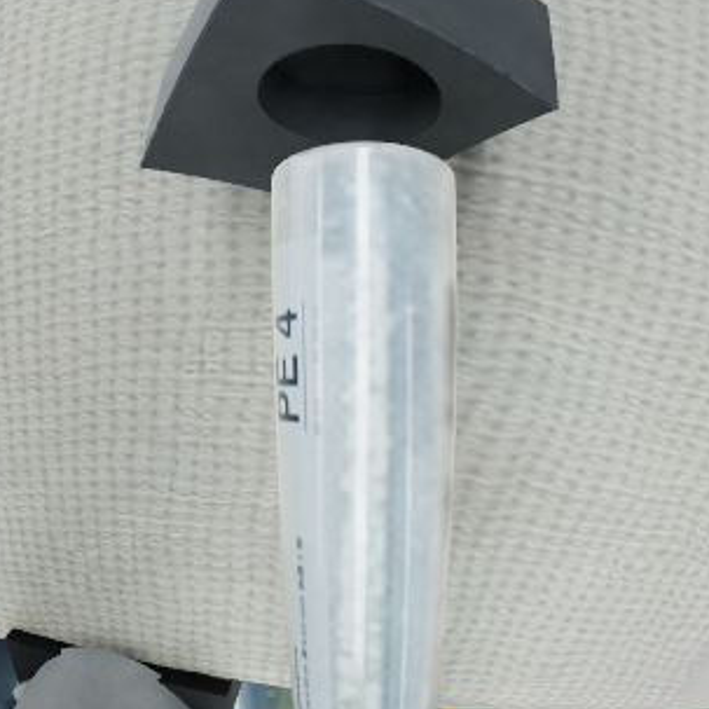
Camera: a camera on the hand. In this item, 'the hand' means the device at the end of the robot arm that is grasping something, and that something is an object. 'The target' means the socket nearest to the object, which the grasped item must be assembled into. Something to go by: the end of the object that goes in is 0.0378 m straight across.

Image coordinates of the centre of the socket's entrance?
(349, 100)
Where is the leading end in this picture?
(362, 172)
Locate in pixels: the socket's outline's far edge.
(345, 145)
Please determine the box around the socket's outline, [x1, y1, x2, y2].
[257, 44, 442, 145]
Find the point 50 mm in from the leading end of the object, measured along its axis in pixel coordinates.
(365, 398)
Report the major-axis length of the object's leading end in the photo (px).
181 px
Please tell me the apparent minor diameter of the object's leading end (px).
60 px
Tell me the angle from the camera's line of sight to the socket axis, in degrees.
52°
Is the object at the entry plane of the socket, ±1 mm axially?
no
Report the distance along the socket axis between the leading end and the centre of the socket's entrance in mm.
20.7 mm
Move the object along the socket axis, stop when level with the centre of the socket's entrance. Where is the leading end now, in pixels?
(369, 101)
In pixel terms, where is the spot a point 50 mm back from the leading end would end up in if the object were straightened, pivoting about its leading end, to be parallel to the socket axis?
(342, 396)
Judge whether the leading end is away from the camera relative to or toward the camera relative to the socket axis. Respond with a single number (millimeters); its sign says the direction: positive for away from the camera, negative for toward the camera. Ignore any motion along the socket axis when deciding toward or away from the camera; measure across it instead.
-0.4
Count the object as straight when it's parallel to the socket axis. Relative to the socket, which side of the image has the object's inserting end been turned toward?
Left
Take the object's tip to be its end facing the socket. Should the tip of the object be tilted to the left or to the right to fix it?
The tip should be tilted to the right.
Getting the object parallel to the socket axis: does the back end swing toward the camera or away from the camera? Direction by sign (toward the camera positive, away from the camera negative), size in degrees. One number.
9
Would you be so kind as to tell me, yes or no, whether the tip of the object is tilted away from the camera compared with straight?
No
